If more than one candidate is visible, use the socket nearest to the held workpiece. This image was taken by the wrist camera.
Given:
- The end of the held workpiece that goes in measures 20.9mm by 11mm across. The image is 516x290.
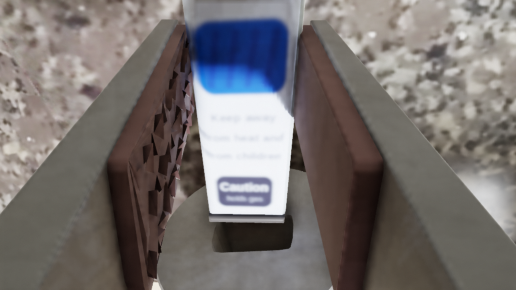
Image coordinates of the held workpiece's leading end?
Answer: (247, 209)

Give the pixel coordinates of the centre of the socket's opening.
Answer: (252, 233)

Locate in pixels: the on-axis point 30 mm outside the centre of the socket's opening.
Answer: (226, 146)

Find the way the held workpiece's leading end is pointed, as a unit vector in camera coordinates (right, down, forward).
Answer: [-0.03, 0.79, 0.62]

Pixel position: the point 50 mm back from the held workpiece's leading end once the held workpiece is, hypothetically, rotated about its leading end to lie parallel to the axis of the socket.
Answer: (196, 39)

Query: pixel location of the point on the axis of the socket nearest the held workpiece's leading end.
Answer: (249, 222)

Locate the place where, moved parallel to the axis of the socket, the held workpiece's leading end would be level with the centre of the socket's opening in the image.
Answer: (250, 219)

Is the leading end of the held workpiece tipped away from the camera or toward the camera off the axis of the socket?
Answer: Away

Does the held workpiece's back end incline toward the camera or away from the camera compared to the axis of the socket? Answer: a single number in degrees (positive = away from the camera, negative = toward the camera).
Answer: -3

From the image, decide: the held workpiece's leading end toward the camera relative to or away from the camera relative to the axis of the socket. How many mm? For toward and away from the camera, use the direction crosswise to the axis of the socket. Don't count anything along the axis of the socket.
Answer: Away, 5.1 mm

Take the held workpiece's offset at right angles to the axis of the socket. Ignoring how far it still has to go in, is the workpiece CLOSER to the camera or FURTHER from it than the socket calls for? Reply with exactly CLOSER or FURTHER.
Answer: FURTHER

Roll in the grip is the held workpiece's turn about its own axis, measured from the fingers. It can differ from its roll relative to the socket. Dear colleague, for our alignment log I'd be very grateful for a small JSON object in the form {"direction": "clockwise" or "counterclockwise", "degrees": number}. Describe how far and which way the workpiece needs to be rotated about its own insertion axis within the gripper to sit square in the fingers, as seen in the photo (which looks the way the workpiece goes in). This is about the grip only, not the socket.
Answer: {"direction": "counterclockwise", "degrees": 2}

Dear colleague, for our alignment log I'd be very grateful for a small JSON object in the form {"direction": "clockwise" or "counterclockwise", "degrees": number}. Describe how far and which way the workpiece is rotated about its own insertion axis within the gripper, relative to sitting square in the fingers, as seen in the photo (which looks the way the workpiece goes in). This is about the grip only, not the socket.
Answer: {"direction": "clockwise", "degrees": 2}

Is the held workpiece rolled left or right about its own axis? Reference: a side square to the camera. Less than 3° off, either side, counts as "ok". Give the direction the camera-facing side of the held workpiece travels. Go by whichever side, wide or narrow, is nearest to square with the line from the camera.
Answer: ok

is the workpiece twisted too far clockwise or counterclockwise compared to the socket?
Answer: counterclockwise

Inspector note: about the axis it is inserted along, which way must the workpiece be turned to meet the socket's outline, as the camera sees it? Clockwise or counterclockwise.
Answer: clockwise

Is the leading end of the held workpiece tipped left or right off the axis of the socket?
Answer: Left

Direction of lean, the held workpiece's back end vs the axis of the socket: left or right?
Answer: Right
